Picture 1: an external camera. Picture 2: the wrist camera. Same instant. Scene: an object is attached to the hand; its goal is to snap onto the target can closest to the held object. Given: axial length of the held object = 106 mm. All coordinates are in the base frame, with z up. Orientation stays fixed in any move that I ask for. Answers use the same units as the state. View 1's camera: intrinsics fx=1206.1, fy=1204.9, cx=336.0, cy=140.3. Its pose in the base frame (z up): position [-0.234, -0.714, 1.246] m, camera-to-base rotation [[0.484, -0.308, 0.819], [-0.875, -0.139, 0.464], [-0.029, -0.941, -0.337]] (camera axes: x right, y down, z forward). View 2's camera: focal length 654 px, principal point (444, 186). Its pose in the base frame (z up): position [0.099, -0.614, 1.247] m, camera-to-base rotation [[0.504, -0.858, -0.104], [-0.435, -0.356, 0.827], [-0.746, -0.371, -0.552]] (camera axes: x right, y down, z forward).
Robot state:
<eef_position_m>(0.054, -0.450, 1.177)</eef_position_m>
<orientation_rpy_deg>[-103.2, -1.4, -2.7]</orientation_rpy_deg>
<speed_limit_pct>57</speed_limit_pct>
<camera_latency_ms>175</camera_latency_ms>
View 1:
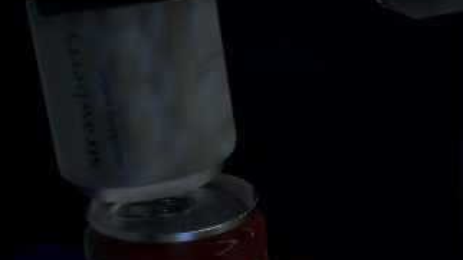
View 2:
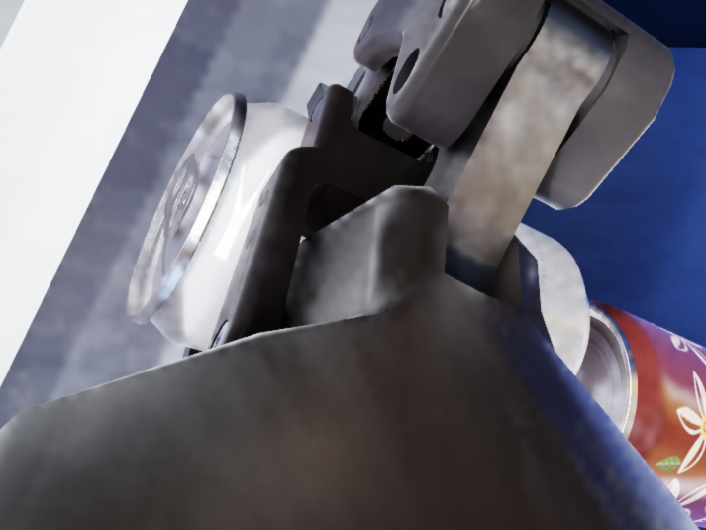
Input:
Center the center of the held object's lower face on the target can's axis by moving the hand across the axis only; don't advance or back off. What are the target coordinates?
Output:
(0.046, -0.464, 1.177)
